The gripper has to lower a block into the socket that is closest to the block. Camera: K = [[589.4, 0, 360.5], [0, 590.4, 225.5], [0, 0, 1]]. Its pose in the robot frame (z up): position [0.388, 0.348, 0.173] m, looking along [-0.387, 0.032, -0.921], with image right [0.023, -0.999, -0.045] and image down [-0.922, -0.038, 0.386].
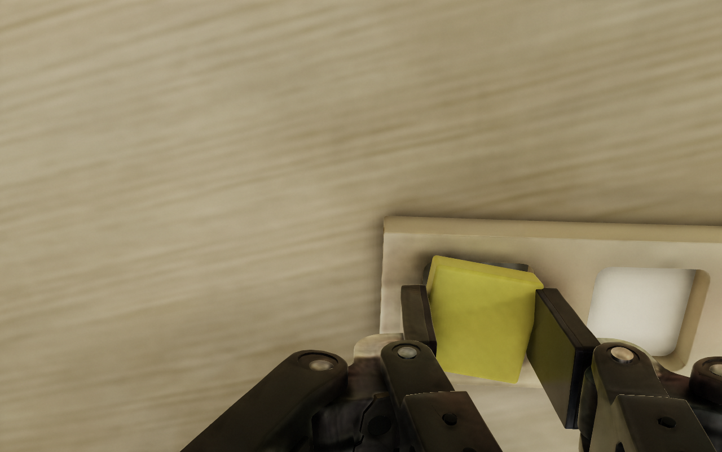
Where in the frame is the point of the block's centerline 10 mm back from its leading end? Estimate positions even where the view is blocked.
[478, 325]
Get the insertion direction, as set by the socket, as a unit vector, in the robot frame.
[0.00, 0.00, -1.00]
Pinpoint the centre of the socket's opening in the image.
[474, 314]
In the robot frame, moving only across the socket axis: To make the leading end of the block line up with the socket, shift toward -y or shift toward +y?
-y
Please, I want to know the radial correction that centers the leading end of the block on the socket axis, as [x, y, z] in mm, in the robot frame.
[-4.5, -1.9, 0.0]
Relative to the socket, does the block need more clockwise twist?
No.
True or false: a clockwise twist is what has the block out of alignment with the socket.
True
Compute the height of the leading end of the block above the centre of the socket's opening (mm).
6.0 mm
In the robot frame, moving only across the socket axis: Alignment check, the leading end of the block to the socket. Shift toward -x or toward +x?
-x
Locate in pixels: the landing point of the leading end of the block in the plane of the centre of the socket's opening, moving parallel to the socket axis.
[469, 302]
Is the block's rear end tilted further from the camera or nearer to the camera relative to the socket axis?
Nearer
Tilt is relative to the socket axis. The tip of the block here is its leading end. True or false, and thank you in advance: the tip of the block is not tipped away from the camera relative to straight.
False
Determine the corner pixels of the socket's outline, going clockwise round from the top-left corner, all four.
[423, 259], [537, 264], [521, 366], [416, 361]
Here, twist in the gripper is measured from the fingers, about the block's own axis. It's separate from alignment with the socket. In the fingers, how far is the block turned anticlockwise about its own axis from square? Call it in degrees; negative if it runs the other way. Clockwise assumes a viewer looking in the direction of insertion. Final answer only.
-10
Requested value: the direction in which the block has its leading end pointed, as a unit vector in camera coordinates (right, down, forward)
[0.01, -0.24, 0.97]
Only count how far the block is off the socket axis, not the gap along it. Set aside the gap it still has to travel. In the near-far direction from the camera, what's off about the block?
It's too near the camera.
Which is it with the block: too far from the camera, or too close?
Too close to the camera, 4.9 mm.
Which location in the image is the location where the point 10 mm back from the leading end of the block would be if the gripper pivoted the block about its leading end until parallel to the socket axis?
[476, 330]
